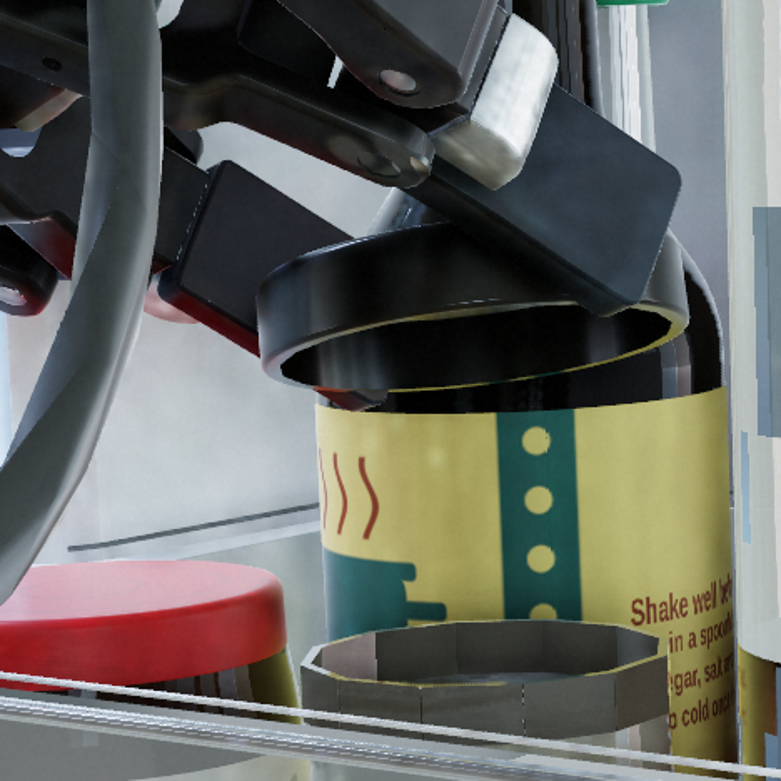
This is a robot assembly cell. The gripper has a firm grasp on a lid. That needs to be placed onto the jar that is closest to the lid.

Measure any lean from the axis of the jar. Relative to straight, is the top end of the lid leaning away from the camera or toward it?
It leans 16 degrees away from the camera.
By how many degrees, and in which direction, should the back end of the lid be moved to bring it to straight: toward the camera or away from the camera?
16°, toward the camera
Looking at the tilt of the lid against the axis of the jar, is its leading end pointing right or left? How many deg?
4 degrees right
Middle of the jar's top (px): (486, 649)
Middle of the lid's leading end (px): (475, 349)
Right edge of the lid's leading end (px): (690, 325)
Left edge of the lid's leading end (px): (262, 373)
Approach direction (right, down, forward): [0.05, 0.98, 0.17]
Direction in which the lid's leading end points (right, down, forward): [0.10, 0.99, -0.11]
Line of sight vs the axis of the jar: 79 degrees
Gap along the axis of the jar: 42.5 mm
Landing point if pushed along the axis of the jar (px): (485, 654)
